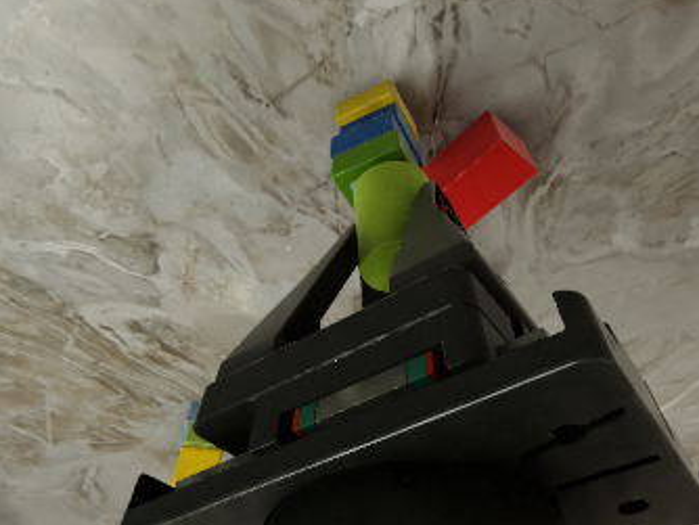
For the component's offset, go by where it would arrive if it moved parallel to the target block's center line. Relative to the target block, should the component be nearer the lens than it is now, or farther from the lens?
Farther
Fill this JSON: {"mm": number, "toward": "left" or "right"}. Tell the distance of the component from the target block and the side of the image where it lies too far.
{"mm": 4.1, "toward": "right"}
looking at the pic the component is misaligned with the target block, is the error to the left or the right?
to the right
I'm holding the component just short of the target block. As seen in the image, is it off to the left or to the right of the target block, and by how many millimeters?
To the right, 4.1 mm
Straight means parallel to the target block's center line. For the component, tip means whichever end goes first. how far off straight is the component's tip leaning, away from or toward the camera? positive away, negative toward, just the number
-6°
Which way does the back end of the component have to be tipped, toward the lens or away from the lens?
Toward the lens
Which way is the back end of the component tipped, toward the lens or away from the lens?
Away from the lens
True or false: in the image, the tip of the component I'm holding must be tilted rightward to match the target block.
True
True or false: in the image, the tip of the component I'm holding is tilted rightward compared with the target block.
False
